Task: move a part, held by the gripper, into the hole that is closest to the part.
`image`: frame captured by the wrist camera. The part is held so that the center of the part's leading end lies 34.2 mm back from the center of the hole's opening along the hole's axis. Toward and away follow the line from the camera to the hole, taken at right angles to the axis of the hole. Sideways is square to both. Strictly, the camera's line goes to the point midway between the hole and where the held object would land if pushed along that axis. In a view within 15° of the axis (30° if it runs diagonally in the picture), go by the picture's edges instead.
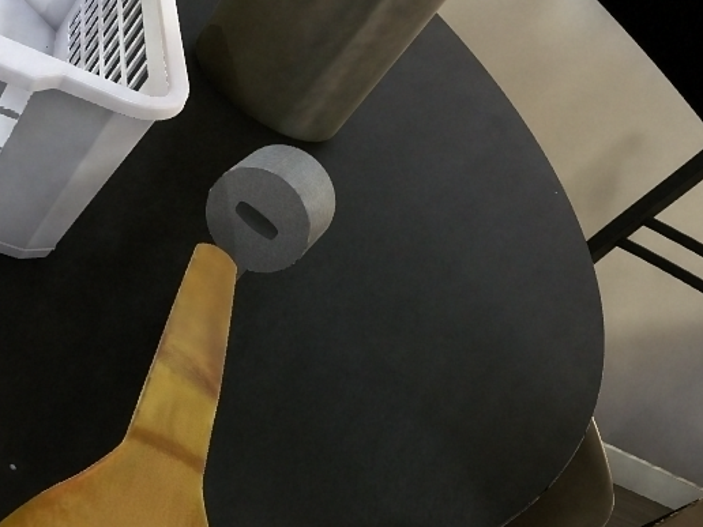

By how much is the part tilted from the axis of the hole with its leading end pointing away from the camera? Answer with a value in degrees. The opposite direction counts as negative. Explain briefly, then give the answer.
Leading end at (217, 254)
50 mm back along its center line: (204, 296)
If it were straight, that would be at (160, 303)
The difference has a component of 32.3 px closer to the camera
At about 2.06 px/mm, that's 32.3 / 2.06 = 15.7 mm
Its rear end leans asin(15.7 / 50) = 18° that way, so its leading end points farther from the camera
Final answer: 18

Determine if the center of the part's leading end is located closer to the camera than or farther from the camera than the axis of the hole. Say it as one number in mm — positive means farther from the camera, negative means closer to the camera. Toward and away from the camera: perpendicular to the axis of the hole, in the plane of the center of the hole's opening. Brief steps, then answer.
Leading end at (217, 254), hole at (256, 220)
Gap along the axis ≈ 34.2 mm
Pushed straight in, it lands at (249, 226)
Its miss has a component of 8.8 px farther from the camera
Scale that way ≈ 1.85 px/mm
Offset = 8.8 / 1.85 = 4.8 mm
Final answer: 4.8

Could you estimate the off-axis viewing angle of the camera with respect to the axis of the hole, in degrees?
32

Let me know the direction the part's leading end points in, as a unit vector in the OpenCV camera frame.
[0.10, -0.30, 0.95]
